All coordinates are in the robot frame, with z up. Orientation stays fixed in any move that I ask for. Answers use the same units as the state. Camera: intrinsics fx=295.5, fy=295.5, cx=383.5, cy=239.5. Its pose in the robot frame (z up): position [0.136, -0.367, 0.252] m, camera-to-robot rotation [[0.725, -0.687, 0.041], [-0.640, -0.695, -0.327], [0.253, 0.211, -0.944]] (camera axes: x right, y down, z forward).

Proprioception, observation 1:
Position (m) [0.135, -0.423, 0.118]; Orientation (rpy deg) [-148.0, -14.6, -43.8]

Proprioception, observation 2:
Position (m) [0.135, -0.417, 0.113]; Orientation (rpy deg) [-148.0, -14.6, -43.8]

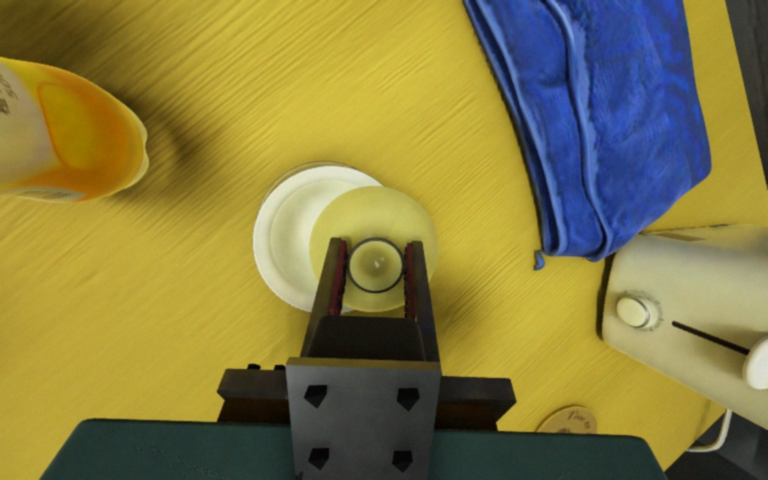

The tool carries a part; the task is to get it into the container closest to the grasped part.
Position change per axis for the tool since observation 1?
[0.000, 0.006, -0.005]
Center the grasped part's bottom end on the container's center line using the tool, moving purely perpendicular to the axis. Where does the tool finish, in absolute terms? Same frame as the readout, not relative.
[0.121, -0.400, 0.113]
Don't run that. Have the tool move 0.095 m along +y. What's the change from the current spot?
[0.000, 0.095, 0.000]
